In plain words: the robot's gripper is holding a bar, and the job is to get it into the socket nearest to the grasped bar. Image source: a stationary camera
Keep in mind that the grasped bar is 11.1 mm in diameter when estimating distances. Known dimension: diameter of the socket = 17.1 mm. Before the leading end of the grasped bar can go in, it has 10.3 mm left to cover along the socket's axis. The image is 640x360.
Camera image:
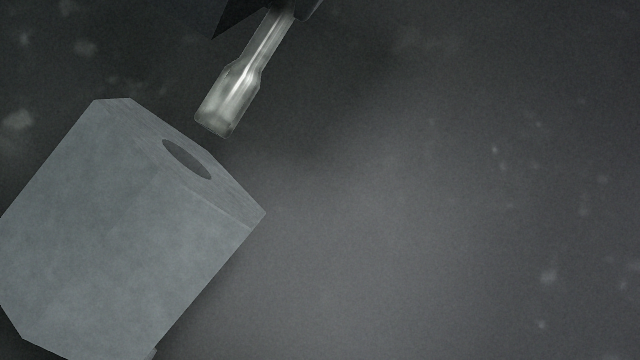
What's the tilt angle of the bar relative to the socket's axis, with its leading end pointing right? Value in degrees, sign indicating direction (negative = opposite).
+7.1
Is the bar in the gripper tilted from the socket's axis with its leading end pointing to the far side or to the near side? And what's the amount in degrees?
11.8° to the near side
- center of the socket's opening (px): [186, 159]
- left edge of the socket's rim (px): [162, 139]
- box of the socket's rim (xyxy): [161, 139, 211, 179]
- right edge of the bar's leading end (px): [226, 140]
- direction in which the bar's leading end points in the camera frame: [-0.52, 0.85, -0.06]
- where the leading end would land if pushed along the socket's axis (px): [185, 158]
